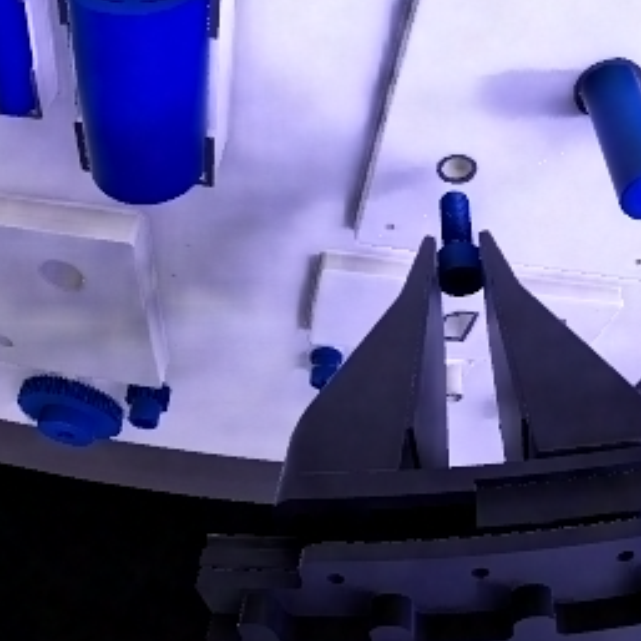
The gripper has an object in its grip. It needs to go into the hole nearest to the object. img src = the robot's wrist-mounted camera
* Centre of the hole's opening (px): (457, 169)
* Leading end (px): (454, 201)
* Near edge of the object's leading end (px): (453, 190)
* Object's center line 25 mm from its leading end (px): (461, 271)
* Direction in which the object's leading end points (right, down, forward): [-0.05, -0.77, 0.64]
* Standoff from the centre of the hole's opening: 12.3 mm
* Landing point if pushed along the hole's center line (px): (451, 170)
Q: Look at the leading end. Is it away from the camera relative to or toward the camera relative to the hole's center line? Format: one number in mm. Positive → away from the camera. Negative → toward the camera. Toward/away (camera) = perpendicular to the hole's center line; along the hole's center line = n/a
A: 0.2
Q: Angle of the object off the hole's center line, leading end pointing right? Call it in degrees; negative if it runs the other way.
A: -1
